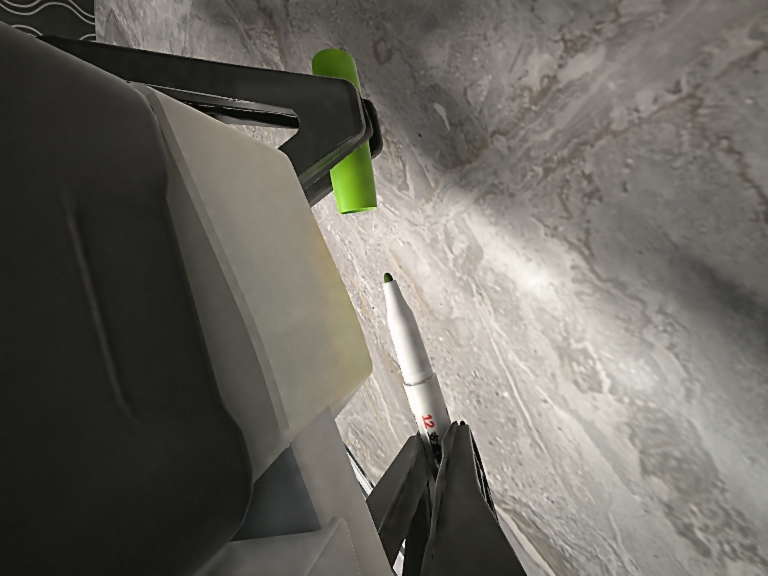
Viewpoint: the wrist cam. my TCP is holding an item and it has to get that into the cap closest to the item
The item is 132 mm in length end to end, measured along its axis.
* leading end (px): (386, 272)
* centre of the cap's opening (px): (358, 210)
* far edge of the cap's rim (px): (358, 212)
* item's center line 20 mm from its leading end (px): (407, 338)
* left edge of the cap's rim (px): (341, 213)
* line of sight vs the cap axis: 85.1°
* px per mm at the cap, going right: 3.6
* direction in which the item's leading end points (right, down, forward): [-0.30, -0.95, -0.08]
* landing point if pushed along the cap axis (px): (375, 207)
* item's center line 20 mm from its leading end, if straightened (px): (397, 340)
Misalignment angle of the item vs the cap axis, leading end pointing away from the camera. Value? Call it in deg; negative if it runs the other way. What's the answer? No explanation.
0.9
